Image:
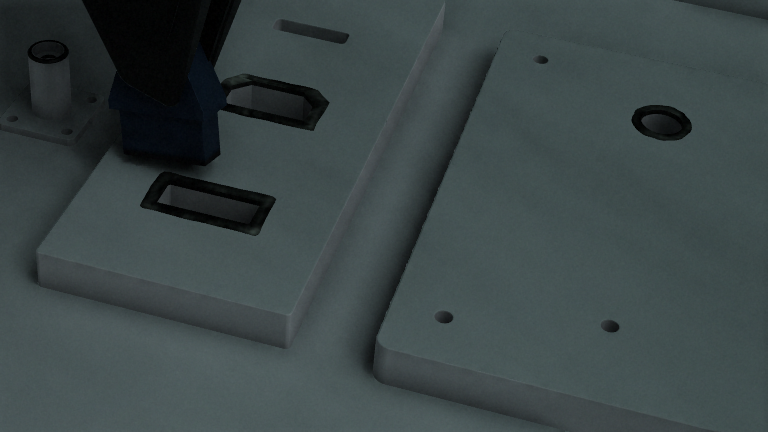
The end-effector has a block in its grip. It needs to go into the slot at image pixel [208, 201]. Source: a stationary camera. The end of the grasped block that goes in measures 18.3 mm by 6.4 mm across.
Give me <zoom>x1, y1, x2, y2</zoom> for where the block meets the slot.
<zoom>0, 30, 330, 360</zoom>
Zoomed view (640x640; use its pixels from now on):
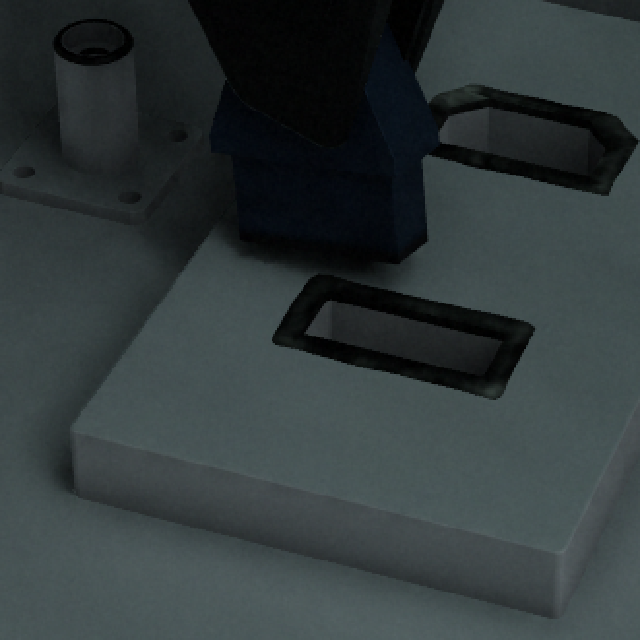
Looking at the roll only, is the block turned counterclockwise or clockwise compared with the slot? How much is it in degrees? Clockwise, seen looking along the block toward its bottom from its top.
clockwise, 7°
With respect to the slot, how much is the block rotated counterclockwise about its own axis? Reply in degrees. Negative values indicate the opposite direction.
-7
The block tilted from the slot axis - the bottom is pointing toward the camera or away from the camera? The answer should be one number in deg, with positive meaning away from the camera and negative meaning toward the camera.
-14
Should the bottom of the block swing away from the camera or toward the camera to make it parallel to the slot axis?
away
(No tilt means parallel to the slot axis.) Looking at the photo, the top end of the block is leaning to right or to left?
left
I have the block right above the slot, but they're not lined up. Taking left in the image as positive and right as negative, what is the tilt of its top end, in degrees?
4°
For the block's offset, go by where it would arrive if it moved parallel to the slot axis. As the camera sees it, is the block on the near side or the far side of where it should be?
the far side
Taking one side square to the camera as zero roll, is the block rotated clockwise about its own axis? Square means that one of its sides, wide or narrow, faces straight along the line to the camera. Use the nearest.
yes
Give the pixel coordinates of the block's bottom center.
[333, 241]
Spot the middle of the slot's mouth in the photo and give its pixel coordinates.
[403, 333]
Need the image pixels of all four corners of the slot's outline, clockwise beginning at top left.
[326, 289], [508, 333], [483, 377], [298, 332]
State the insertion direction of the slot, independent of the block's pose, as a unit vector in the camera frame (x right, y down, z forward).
[-0.08, 0.78, 0.63]
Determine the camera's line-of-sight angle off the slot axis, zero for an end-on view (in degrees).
51°
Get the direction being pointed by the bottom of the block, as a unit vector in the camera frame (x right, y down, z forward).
[0.02, 0.91, 0.42]
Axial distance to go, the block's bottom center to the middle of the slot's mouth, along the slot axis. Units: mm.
3.2 mm
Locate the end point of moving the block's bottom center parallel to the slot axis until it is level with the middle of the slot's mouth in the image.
[333, 266]
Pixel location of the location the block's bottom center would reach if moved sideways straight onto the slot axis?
[404, 307]
